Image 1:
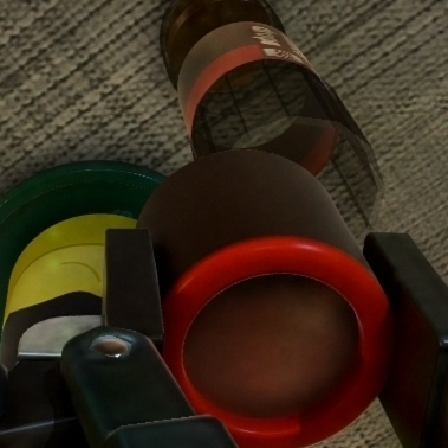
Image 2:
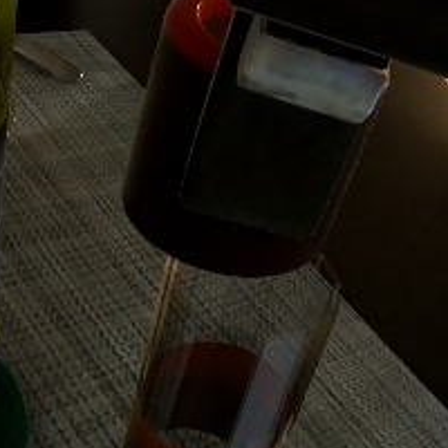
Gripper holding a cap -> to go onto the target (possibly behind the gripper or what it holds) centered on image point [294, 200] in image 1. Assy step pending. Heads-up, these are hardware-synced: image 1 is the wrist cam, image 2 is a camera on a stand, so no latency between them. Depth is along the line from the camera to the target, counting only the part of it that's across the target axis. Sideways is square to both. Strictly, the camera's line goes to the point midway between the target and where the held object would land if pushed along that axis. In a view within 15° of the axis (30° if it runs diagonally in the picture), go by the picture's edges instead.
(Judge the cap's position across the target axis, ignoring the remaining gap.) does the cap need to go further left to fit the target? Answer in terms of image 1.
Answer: no
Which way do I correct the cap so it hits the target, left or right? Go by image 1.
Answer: right
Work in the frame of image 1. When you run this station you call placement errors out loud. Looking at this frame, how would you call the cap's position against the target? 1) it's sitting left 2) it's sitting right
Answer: 1
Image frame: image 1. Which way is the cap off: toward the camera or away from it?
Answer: Away from the camera, 2.7 mm.
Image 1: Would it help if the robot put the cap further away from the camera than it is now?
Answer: No
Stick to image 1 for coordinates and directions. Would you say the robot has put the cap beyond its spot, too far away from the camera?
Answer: Yes
